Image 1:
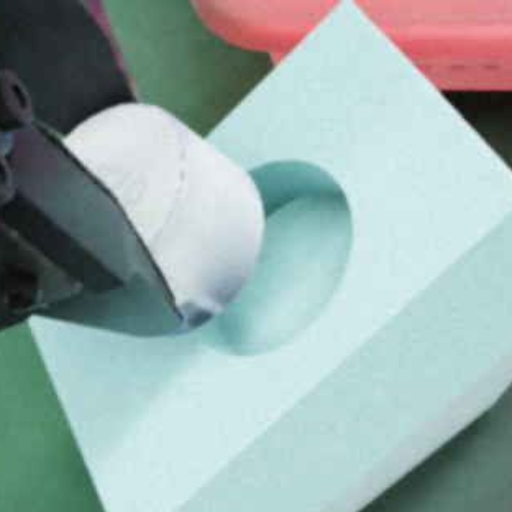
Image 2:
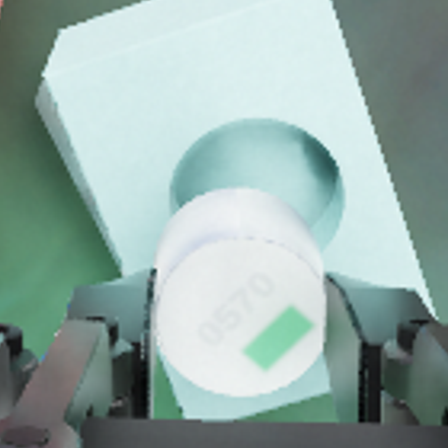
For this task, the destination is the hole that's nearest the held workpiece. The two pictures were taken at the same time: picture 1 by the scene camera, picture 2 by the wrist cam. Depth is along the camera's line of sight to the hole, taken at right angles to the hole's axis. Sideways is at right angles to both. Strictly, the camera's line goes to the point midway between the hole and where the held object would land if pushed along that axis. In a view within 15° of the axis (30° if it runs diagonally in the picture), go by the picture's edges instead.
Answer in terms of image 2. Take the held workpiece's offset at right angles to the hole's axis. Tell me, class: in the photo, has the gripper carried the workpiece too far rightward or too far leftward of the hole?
It has carried it too far leftward.
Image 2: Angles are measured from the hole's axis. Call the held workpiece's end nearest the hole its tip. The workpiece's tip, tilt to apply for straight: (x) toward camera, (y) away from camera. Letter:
x
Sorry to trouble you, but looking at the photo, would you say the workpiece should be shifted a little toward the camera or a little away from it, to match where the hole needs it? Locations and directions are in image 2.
toward
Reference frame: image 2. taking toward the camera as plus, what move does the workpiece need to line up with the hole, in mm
+10.1 mm
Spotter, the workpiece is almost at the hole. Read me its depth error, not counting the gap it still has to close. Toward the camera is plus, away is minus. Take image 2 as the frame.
-10.1 mm
